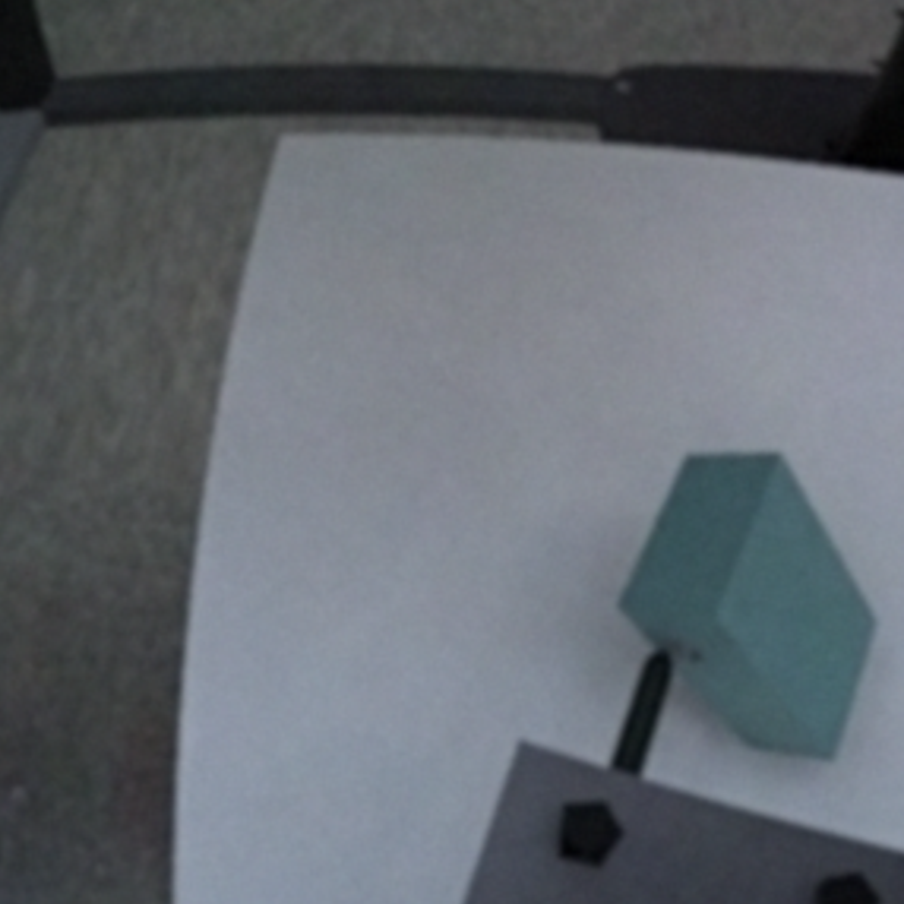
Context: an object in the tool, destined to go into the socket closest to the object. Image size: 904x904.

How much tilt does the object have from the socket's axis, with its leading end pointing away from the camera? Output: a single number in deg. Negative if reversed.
13

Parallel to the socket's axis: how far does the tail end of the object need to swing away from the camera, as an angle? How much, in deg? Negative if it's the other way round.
13

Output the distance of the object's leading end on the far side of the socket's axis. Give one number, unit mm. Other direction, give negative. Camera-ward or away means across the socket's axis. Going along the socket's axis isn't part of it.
3

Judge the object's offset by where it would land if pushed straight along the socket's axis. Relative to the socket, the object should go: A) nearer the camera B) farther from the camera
A

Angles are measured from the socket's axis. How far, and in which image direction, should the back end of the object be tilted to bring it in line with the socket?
4° to the left

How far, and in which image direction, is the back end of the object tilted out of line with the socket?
4° to the right
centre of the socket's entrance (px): (683, 651)
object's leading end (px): (663, 651)
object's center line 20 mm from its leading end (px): (640, 724)
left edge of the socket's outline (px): (665, 644)
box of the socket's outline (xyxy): [665, 641, 701, 661]
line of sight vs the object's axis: 56°

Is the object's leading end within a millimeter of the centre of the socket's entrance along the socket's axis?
yes
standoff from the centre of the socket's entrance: 1 mm
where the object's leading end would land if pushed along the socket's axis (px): (664, 649)
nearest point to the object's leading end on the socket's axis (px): (682, 654)
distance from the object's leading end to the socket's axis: 5 mm
